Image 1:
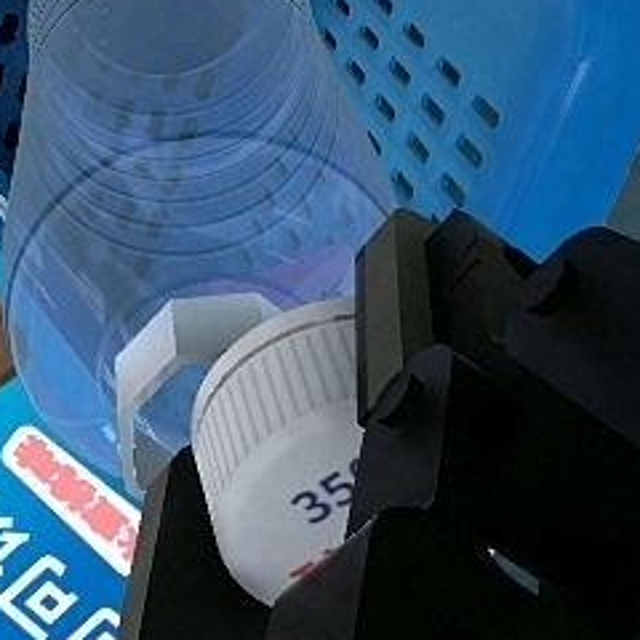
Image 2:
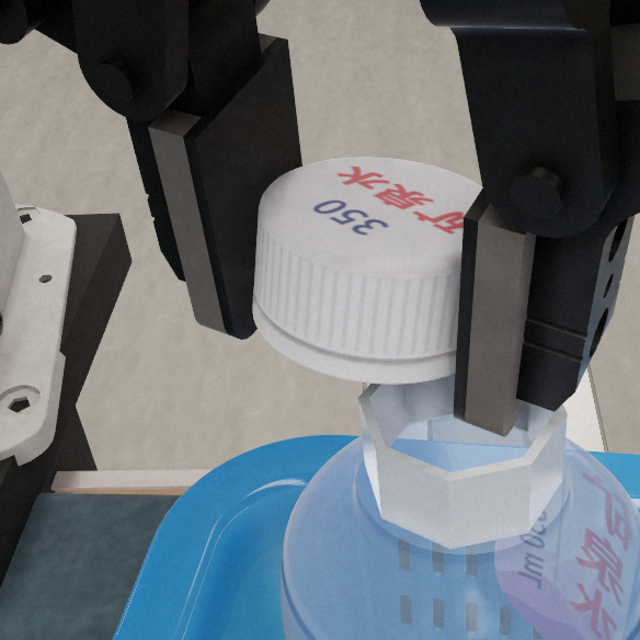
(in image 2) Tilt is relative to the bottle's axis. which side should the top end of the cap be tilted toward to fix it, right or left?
left

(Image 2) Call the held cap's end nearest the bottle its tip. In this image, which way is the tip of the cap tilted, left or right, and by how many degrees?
Left, 9 degrees

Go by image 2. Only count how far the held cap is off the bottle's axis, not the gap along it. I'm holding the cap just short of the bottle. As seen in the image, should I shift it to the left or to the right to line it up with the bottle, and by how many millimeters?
To the right, 11.0 mm

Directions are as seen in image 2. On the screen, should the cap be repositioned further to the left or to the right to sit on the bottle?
It should be repositioned further to the right.

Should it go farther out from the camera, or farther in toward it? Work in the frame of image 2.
Farther in toward the camera, 9.6 mm.

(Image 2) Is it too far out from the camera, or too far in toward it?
Too far out from the camera, 9.6 mm.

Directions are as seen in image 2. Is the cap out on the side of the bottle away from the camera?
Yes

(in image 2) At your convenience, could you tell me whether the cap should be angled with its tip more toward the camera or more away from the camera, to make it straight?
Away

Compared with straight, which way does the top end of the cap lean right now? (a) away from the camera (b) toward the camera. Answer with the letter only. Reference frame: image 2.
a

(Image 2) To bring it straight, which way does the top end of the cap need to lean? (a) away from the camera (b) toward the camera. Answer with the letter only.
b
